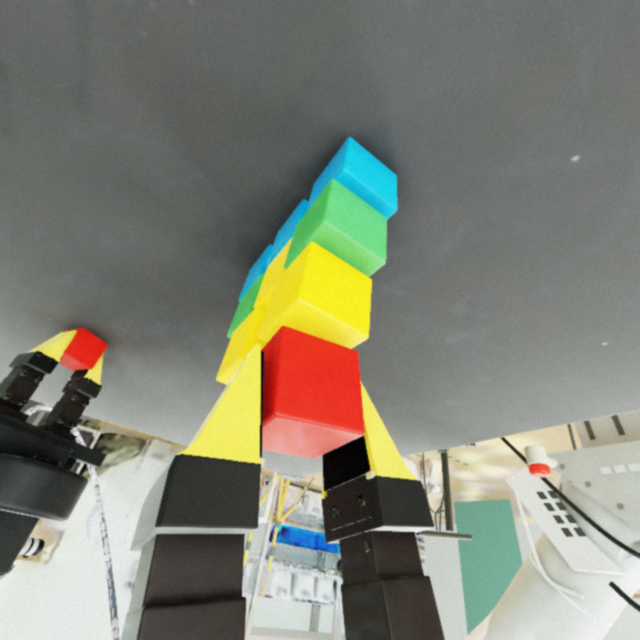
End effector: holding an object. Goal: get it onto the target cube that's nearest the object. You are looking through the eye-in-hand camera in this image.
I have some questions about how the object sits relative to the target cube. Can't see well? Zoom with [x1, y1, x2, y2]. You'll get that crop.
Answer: [160, 250, 430, 520]
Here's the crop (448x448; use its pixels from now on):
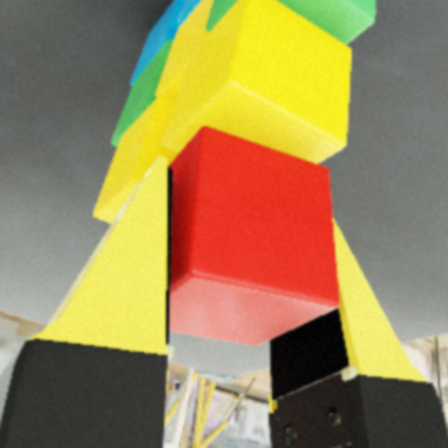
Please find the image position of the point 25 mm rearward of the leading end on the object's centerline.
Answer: [230, 291]
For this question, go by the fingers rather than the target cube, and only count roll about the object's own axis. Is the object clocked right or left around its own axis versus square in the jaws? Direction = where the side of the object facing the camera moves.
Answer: Left
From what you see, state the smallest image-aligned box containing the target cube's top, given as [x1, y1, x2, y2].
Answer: [159, 81, 349, 196]
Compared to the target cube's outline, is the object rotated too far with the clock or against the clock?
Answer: against
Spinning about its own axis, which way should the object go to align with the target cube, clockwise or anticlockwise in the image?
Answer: It should go clockwise.
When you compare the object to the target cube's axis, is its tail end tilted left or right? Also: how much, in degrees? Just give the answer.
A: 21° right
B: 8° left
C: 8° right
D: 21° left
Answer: C
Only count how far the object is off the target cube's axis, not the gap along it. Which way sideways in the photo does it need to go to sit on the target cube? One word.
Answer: right
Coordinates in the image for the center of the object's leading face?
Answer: [234, 178]
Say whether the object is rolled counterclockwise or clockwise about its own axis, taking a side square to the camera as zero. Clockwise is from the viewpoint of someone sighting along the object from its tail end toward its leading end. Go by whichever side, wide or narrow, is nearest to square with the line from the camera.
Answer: Clockwise
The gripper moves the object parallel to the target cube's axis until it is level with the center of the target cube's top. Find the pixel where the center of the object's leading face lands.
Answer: [239, 158]
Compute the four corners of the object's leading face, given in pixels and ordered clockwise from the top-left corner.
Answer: [202, 121], [330, 166], [259, 222], [145, 190]
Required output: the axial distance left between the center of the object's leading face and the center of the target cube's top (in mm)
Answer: 5 mm
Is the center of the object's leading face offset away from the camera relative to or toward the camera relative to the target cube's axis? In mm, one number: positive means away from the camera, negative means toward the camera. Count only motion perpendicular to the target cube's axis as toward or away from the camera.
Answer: 5
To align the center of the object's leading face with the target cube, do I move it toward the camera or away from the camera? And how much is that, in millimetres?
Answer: Toward, 5 mm
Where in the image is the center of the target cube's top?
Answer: [250, 147]
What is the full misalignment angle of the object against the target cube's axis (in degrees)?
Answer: 8°
